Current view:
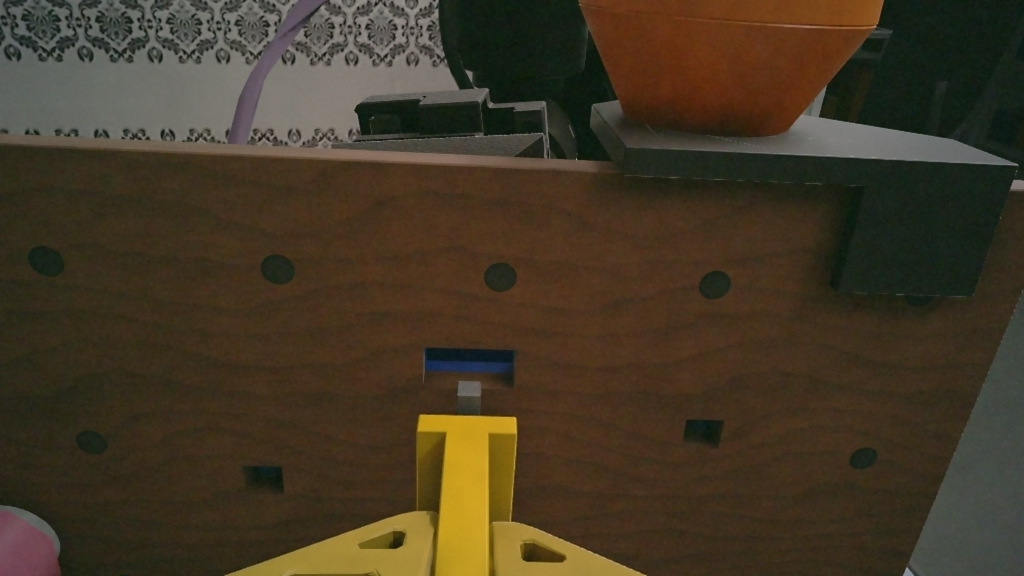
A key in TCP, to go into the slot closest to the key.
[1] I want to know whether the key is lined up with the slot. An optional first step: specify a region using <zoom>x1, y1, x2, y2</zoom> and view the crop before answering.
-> <zoom>270, 216, 630, 576</zoom>
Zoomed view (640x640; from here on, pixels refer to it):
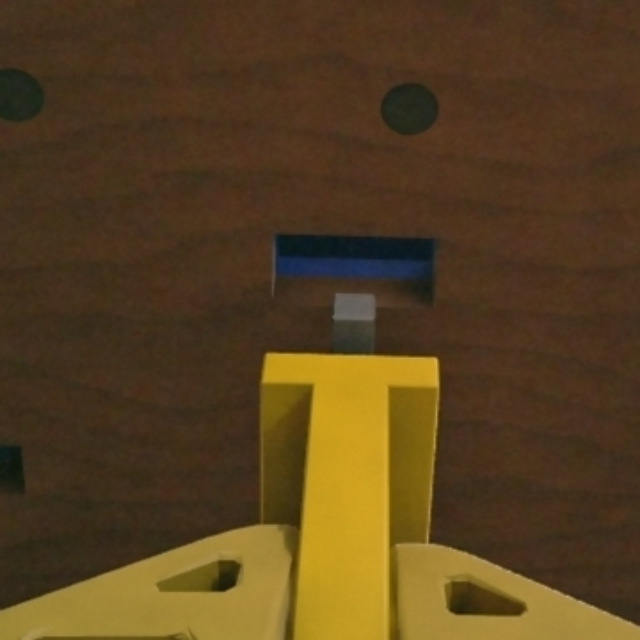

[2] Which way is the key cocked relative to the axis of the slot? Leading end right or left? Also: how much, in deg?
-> right, 1°

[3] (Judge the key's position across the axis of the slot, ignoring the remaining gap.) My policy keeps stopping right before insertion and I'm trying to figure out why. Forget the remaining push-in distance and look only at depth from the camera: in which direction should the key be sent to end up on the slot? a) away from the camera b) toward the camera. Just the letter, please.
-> a

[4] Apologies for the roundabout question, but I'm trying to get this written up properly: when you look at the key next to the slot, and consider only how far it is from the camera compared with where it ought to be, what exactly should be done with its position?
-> Move it farther from the camera
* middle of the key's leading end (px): (351, 362)
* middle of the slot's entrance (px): (354, 271)
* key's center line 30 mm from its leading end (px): (341, 607)
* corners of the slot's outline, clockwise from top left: (272, 234), (438, 239), (433, 307), (272, 303)
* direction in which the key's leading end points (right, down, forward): [-0.03, -0.45, 0.89]
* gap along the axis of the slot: 19.5 mm
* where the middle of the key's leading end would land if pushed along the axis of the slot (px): (354, 252)
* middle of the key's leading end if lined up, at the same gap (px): (352, 383)
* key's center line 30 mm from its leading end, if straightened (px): (346, 608)
